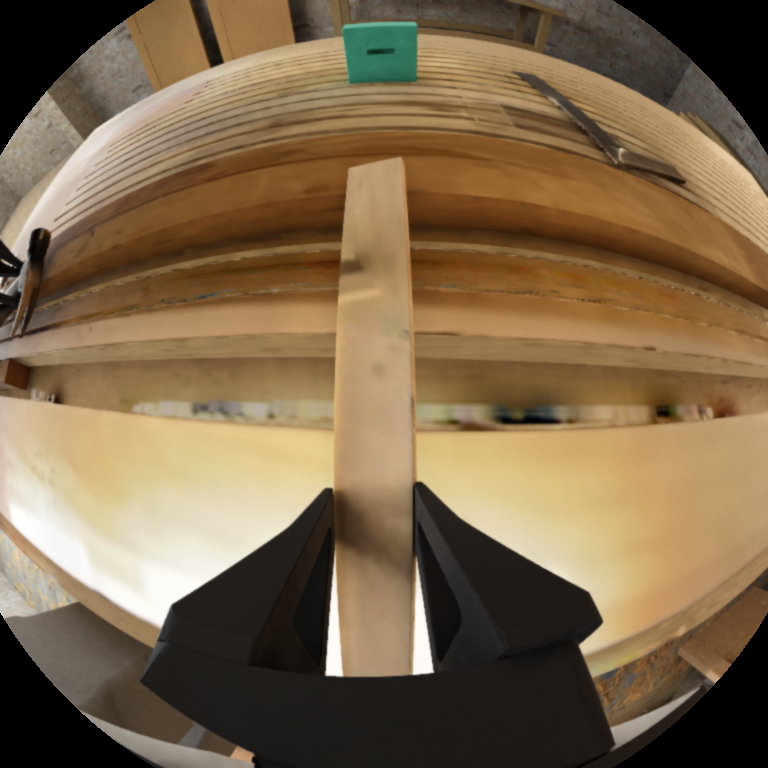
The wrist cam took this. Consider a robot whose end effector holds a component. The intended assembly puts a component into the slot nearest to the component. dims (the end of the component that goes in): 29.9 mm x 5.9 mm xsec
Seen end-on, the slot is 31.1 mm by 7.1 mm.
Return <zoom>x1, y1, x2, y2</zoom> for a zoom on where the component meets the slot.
<zoom>220, 10, 570, 360</zoom>
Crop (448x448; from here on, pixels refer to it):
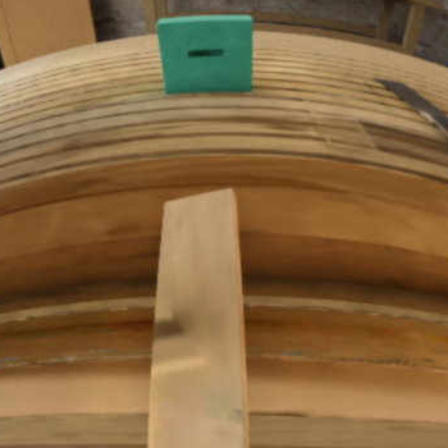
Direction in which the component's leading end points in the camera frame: [-0.01, -0.98, 0.19]
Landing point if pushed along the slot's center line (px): (206, 53)
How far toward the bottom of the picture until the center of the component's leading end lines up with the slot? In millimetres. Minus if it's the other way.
-0.4
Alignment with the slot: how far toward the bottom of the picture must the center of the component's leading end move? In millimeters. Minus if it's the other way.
-0.4
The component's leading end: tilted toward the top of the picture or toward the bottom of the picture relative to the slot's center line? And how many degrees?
Up, 3 degrees
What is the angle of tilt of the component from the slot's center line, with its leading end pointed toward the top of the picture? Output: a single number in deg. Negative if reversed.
3
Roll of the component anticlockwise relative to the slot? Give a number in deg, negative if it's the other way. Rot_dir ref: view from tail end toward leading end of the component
14
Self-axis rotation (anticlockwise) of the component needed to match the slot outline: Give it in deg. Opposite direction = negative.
-14
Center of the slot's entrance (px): (205, 53)
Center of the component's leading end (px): (199, 198)
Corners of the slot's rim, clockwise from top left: (187, 50), (223, 49), (223, 55), (188, 57)
